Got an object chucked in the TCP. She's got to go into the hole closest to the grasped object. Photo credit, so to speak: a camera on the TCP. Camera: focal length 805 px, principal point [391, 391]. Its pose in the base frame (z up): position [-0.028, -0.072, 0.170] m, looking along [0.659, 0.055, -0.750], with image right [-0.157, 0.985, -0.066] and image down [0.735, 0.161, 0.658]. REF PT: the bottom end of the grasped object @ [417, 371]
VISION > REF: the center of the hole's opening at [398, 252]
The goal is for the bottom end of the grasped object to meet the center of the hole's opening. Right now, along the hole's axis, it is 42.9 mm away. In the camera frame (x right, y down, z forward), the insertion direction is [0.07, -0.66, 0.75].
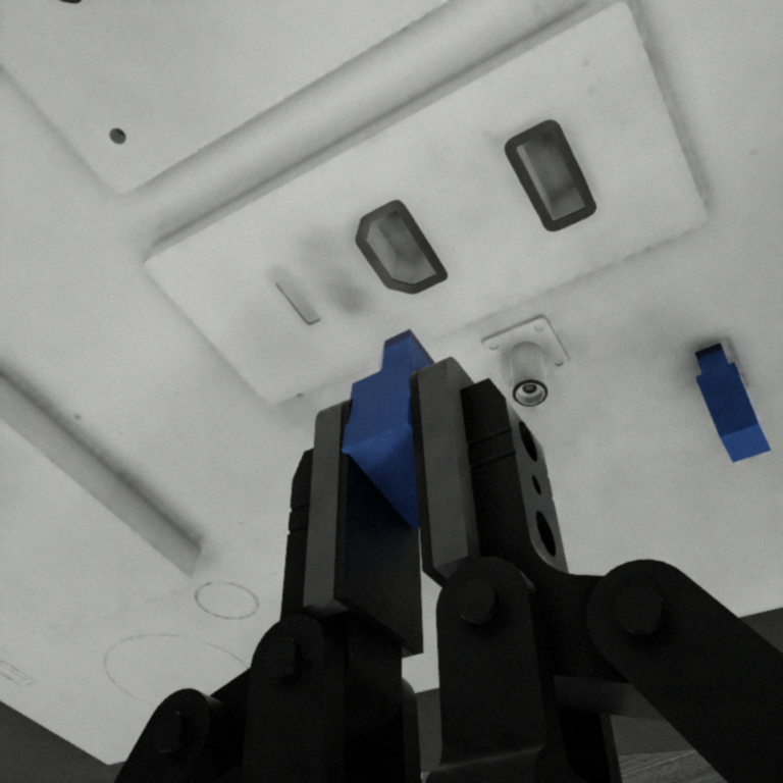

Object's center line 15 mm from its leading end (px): [413, 427]
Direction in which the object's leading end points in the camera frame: [0.06, -0.65, 0.76]
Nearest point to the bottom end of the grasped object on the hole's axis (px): [384, 376]
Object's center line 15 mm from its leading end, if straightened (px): [413, 429]
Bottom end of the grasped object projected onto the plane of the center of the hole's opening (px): [425, 247]

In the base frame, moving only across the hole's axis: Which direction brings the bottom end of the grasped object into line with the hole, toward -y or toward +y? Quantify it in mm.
5.7 mm -y

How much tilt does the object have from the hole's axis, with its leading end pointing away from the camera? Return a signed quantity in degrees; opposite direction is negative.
0.9

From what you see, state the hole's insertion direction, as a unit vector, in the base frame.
[0.00, 0.00, -1.00]

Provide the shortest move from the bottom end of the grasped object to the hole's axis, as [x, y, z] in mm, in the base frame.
[2.4, -5.7, 0.0]

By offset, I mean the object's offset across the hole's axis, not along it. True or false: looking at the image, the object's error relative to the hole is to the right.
True

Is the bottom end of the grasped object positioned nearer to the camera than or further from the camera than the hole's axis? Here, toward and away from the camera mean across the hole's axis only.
Nearer

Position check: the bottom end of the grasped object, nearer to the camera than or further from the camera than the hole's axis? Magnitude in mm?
1.8 mm nearer
